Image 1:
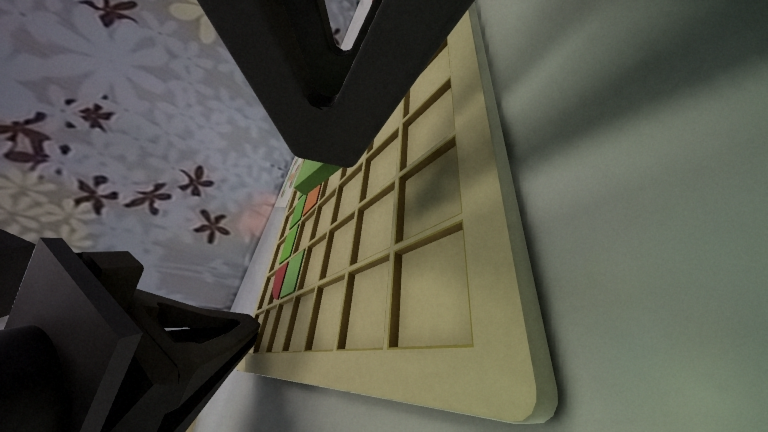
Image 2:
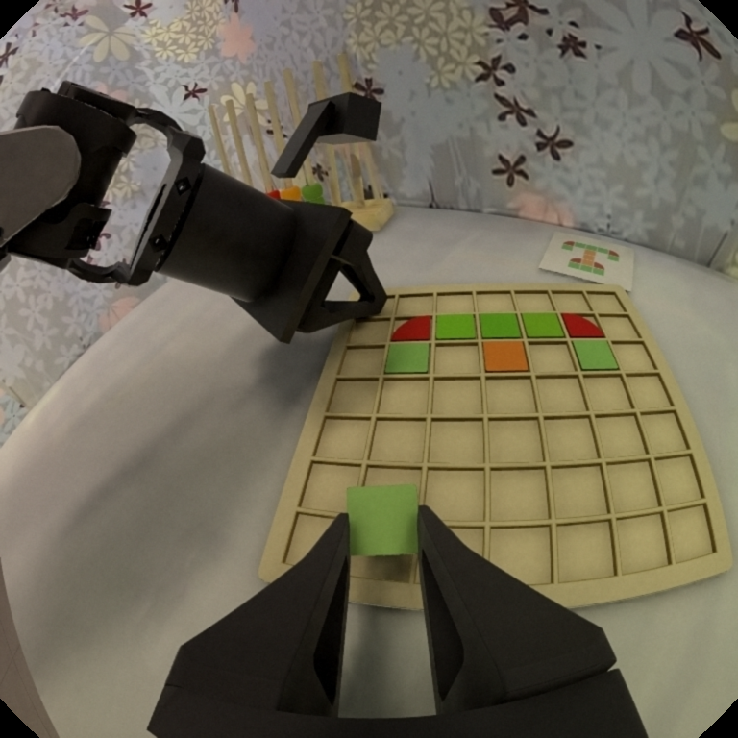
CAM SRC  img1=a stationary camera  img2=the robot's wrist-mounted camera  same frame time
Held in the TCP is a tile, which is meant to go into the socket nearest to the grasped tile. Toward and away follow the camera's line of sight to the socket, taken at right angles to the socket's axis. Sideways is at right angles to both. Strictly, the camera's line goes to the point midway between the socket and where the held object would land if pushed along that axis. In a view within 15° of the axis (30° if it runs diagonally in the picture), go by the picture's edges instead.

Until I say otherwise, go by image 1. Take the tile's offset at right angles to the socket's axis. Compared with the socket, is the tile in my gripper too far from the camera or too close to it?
It's too far from the camera.
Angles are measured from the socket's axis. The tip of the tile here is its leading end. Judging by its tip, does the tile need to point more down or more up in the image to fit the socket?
up
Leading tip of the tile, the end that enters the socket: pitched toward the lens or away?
Away
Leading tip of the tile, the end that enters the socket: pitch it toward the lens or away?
Toward the lens
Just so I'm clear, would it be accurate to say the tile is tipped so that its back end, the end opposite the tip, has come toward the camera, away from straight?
Yes
